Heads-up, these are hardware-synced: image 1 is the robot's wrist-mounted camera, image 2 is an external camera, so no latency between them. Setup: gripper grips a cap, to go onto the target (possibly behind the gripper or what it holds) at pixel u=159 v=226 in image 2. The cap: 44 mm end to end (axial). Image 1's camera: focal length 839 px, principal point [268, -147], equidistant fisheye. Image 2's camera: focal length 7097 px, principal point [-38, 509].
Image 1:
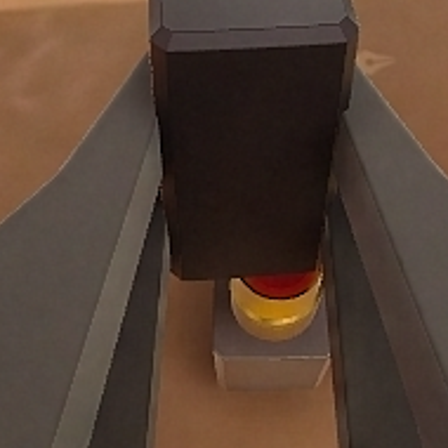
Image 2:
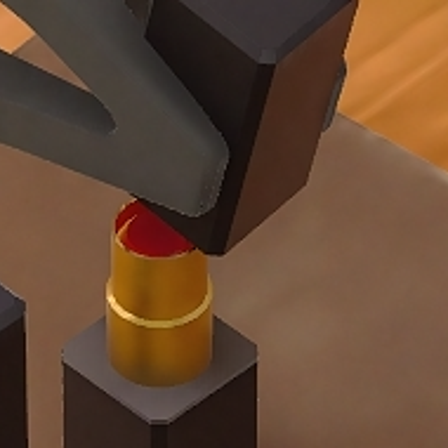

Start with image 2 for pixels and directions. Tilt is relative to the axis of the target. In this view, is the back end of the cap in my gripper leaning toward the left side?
No
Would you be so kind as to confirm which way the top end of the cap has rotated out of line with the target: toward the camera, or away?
Toward
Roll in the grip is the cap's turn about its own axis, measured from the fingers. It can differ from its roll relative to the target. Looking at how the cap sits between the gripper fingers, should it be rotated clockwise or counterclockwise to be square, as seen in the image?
Clockwise
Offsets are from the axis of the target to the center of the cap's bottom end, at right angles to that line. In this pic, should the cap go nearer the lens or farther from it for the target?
Nearer
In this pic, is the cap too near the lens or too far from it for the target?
Too far
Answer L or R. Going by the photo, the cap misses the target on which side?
R
